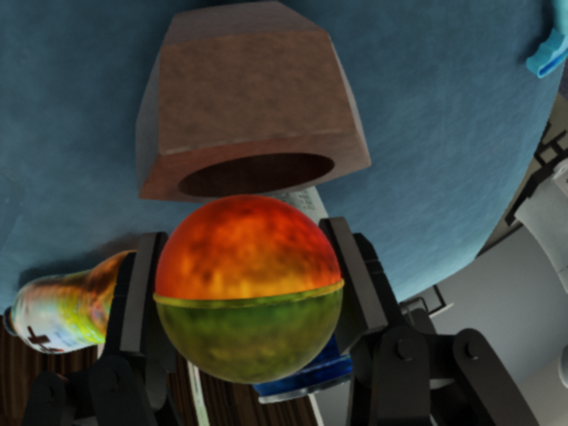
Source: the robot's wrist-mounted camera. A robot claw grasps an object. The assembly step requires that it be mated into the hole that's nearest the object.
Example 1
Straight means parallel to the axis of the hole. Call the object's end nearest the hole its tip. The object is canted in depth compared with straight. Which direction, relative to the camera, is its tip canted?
Away from the camera
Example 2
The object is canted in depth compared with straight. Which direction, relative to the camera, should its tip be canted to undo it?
Toward the camera
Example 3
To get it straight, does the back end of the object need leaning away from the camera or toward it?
Away from the camera
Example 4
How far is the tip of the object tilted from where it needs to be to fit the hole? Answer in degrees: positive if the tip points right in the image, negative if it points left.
+5°
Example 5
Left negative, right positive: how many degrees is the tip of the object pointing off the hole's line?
5°
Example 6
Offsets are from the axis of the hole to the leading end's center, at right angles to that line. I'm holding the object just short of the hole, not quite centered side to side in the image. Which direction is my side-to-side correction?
Rightward.
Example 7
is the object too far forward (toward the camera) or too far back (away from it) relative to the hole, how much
too far forward, 4 mm
